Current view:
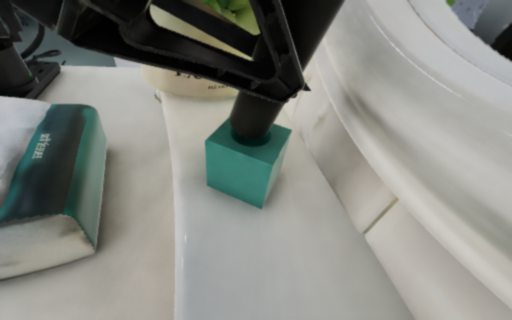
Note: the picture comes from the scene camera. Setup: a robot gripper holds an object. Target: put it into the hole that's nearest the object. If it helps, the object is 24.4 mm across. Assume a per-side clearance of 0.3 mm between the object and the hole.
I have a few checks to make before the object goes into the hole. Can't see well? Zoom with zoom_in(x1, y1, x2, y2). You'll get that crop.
zoom_in(150, 0, 390, 240)
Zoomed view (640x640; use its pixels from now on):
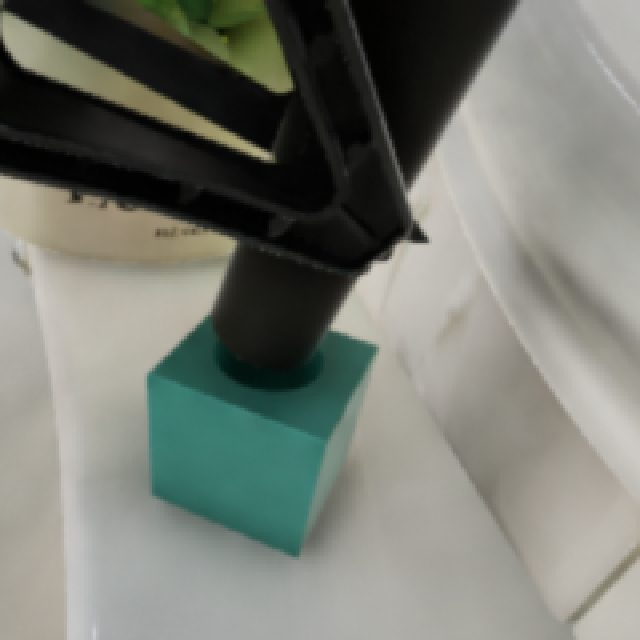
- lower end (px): (263, 331)
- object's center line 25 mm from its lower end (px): (308, 236)
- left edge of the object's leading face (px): (210, 312)
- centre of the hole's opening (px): (269, 355)

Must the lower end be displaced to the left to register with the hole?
no

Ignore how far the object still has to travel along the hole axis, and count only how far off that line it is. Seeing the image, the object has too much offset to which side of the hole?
The left
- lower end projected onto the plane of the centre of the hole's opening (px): (260, 352)
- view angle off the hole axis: 54°

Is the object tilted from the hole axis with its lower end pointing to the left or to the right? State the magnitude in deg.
left, 15°

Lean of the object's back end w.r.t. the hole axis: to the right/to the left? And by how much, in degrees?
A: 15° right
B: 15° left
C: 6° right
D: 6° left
A

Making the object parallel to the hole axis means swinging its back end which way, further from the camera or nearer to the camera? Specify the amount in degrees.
further, 5°
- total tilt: 15°
